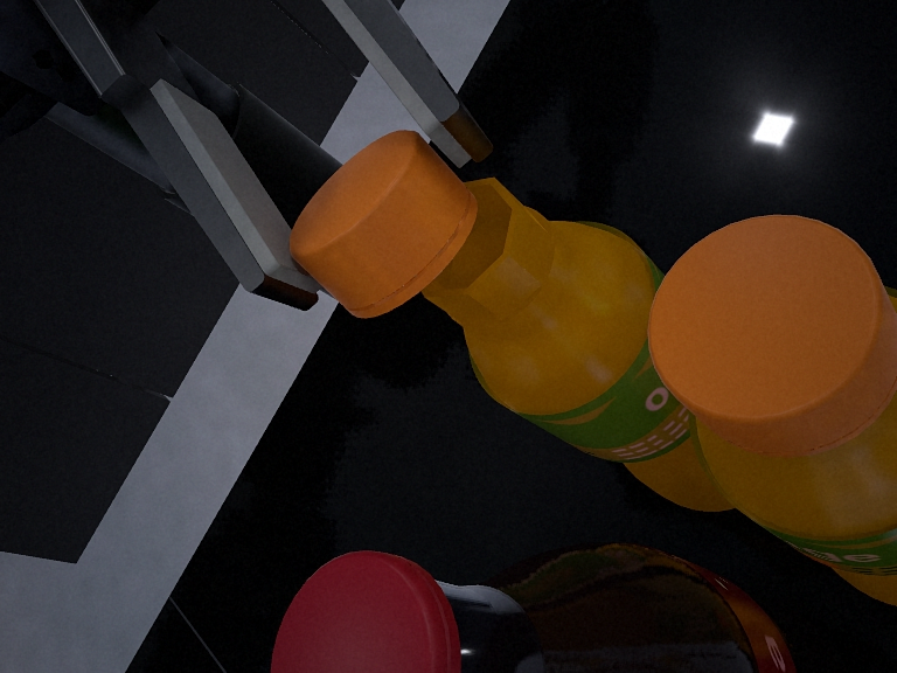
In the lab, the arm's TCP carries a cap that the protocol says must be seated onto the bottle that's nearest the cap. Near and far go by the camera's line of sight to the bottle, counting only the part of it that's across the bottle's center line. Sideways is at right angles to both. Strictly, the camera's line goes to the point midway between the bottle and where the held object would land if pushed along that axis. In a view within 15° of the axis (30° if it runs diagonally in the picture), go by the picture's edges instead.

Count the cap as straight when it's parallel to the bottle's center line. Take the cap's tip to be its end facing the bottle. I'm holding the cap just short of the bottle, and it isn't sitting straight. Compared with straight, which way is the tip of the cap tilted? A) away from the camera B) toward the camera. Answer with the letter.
B
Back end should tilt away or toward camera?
toward
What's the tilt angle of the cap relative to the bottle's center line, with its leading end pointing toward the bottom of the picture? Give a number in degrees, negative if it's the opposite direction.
9
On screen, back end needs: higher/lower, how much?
Lower, 9°
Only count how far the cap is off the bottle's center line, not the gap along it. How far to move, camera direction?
1.8 mm toward the camera.
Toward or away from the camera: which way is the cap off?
Away from the camera
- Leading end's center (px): [412, 254]
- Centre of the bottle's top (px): [459, 237]
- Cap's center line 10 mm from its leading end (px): [377, 218]
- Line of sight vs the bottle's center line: 46°
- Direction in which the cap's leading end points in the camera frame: [0.62, 0.62, 0.48]
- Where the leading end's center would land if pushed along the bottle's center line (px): [429, 266]
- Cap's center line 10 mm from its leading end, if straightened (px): [378, 230]
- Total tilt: 21°
